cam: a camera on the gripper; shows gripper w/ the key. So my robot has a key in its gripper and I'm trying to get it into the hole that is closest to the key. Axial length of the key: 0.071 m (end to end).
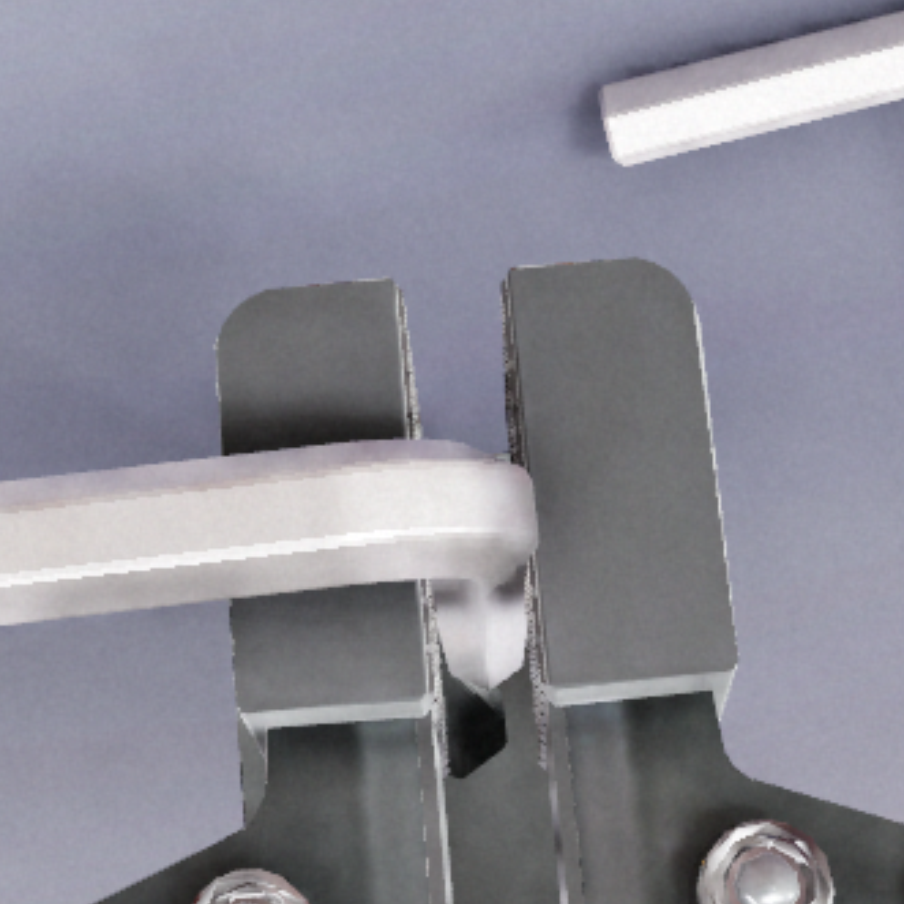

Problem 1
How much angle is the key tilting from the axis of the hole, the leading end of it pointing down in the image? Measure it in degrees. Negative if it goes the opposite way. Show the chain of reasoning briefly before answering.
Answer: Leading end at [483, 649]
50 mm back along its center line: [478, 558]
If it were straight, that would be at [261, 423]
The difference has a component of 138.6 px down in the image
At about 21.12 px/mm, that's 138.6 / 21.12 = 6.6 mm
Its tail end leans asin(6.6 / 50) = 8° that way, so its leading end points up in the image
So: -8
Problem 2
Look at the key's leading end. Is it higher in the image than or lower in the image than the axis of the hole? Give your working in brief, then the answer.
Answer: Leading end at [483, 649], hole at [455, 724]
Gap along the axis ≈ 0.8 mm
Pushed straight in, it lands at [486, 651]
Its miss has a component of 71.6 px up in the image
Scale that way ≈ 15.22 px/mm
Offset = 71.6 / 15.22 = 4.7 mm
So: Higher
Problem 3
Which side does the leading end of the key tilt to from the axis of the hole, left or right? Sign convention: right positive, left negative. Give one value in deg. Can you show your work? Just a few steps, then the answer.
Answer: Leading end at [483, 649]
50 mm back along its center line: [478, 558]
If it were straight, that would be at [261, 423]
The difference has a component of 211.1 px right
At about 21.3 px/mm, that's 211.1 / 21.3 = 9.9 mm
Its tail end leans asin(9.9 / 50) = 11° that way, so its leading end points left
So: -11
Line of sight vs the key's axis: 5°
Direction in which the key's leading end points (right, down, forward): [0.01, 0.19, 0.98]
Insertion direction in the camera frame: [0.21, 0.31, 0.93]
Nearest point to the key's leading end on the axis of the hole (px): [452, 722]
